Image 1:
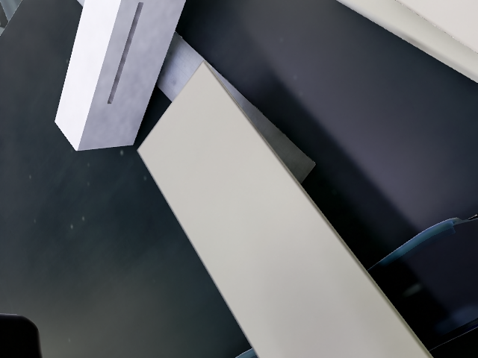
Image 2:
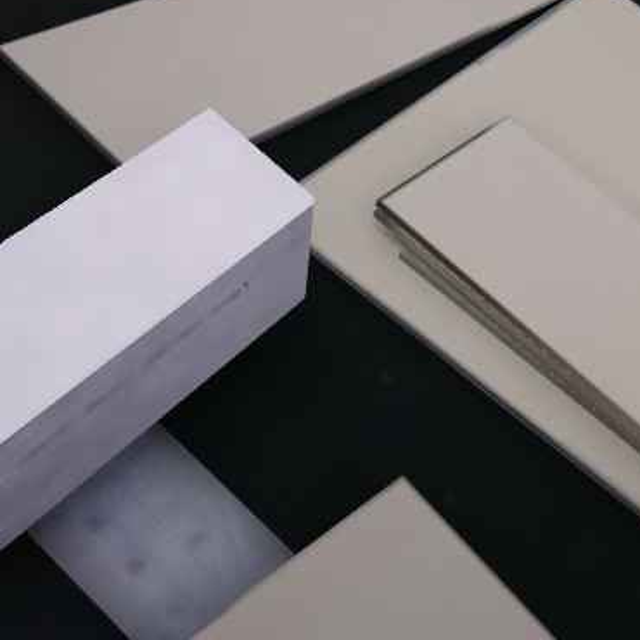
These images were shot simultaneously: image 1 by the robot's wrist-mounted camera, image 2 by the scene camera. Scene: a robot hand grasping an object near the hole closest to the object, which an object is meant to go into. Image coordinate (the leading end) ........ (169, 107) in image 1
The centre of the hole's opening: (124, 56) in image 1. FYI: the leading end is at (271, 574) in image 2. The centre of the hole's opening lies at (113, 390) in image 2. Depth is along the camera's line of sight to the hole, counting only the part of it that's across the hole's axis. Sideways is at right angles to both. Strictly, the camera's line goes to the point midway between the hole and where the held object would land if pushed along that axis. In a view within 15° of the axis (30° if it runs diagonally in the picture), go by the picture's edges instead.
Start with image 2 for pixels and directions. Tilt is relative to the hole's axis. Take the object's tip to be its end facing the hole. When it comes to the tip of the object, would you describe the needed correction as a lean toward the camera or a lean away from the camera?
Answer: Toward

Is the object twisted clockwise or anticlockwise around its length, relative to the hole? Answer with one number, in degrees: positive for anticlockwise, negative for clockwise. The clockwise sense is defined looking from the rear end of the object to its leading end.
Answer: -13

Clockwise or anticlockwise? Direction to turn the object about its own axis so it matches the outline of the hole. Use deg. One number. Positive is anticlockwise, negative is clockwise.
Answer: 13

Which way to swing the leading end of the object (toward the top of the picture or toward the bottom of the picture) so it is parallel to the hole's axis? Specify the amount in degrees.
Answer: 5 deg down
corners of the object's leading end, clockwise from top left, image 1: (202, 60), (206, 61), (139, 150), (136, 150)
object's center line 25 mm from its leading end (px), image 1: (197, 149)
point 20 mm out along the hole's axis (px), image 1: (147, 80)
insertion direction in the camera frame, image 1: [-0.61, -0.65, 0.46]
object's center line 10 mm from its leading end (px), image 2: (316, 627)
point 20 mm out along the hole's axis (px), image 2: (207, 480)
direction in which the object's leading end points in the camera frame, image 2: [-0.71, -0.64, 0.30]
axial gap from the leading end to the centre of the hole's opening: 36 mm
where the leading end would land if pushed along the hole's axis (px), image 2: (99, 408)
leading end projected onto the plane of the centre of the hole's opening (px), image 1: (126, 61)
